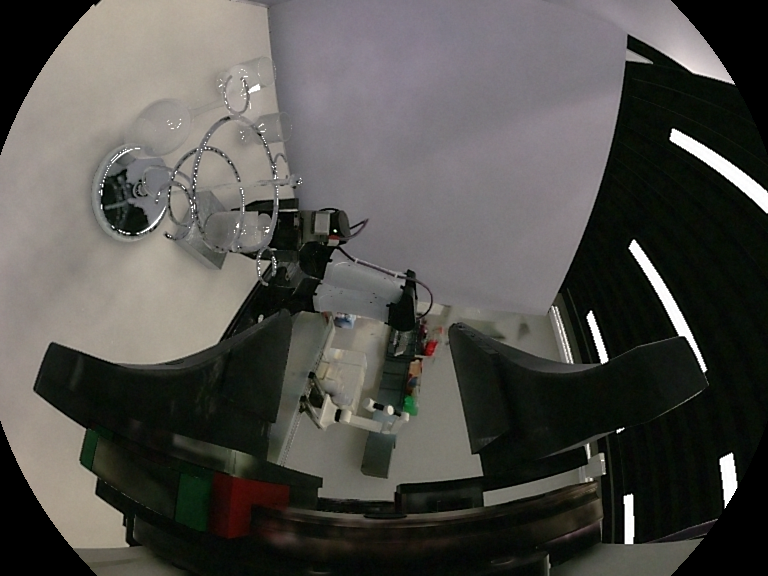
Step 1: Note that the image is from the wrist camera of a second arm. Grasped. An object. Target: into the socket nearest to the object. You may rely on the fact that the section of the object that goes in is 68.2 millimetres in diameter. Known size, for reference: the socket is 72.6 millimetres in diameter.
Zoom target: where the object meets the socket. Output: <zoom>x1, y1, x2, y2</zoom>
<zoom>180, 160, 280, 260</zoom>
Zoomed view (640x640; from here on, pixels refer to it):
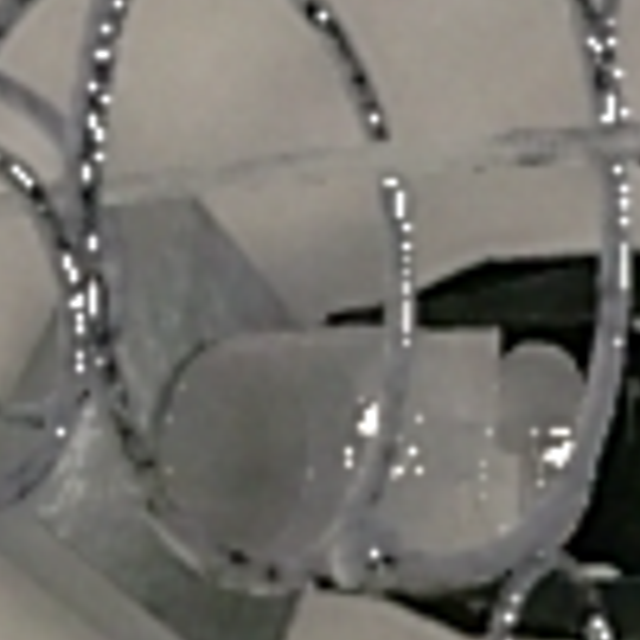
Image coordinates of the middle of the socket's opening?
(224, 459)
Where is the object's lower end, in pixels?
(240, 451)
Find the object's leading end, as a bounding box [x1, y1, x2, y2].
[161, 336, 313, 567]
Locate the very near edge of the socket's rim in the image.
(141, 461)
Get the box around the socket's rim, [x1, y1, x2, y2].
[141, 338, 300, 580]
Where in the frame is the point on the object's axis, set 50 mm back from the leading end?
(363, 450)
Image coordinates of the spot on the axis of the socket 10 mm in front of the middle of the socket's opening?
(247, 459)
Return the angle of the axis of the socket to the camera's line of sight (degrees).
46 deg
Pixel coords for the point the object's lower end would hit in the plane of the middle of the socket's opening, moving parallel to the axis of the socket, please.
(218, 452)
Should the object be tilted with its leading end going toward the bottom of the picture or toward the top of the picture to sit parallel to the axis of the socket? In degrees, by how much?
0 deg
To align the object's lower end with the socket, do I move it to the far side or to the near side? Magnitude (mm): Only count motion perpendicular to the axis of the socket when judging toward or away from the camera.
Hard to tell from this view: probably between 5 mm to the near side and 8 mm to the far side. I'd look again from closer, or from another side.
